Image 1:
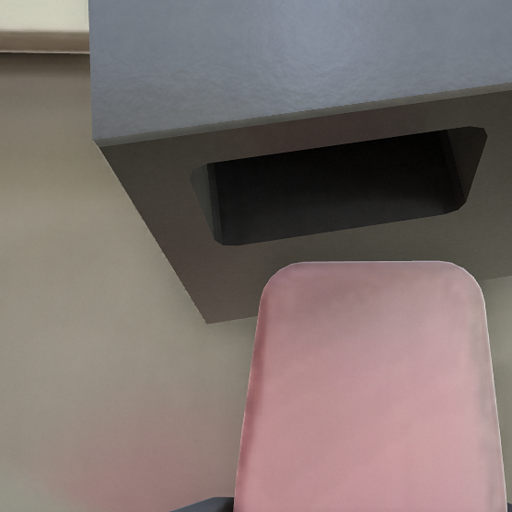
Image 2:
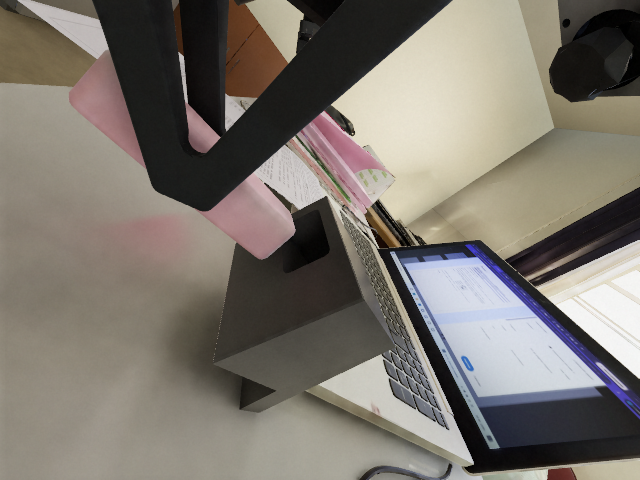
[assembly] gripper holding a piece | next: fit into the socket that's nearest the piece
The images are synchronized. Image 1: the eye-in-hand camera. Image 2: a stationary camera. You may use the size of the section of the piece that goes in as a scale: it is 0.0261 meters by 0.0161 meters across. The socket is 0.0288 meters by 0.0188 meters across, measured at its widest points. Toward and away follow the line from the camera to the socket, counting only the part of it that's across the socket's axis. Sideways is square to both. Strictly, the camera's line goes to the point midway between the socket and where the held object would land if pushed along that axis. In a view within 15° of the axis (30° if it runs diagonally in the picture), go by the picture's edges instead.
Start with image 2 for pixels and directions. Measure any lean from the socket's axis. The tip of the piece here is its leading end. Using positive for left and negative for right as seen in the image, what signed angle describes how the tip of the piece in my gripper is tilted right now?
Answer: -6.6°

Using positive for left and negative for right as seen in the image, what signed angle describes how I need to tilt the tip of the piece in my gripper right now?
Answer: 6.6°

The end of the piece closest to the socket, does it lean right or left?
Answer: It leans right.

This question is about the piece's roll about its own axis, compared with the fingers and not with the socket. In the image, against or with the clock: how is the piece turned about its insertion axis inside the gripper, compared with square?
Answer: against the clock

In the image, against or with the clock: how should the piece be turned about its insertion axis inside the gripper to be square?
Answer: with the clock

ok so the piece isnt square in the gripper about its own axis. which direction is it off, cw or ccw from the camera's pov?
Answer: ccw

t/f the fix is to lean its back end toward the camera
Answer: true

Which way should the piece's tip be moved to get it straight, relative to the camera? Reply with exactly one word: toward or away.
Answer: away

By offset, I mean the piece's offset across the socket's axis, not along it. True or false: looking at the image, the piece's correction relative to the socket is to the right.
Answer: True

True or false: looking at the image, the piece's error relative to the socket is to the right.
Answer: False

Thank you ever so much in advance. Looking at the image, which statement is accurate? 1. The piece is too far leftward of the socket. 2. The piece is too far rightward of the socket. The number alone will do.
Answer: 1

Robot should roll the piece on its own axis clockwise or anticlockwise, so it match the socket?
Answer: clockwise

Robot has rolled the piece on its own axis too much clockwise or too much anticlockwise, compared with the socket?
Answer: anticlockwise

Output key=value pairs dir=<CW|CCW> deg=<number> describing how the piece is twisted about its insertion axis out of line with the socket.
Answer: dir=CCW deg=10.7
